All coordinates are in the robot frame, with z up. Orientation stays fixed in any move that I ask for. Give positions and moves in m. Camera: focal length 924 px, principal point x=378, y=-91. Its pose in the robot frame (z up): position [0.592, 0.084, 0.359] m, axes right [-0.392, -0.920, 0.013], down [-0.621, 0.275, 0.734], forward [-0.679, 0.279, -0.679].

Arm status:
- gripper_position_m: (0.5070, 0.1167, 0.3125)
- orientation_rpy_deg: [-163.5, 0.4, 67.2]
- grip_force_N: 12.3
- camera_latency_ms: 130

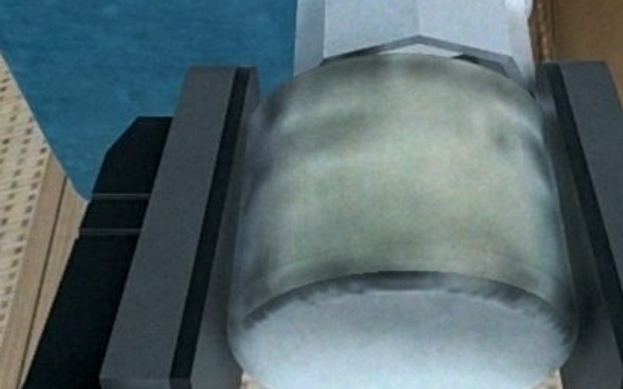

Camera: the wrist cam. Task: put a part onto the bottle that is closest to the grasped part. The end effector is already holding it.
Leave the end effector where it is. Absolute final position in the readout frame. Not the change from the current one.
(0.5070, 0.1167, 0.3125)
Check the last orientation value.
[-163.5, 0.4, 67.2]
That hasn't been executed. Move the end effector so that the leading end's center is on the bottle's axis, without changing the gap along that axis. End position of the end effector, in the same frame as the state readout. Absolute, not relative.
(0.5077, 0.1142, 0.3125)
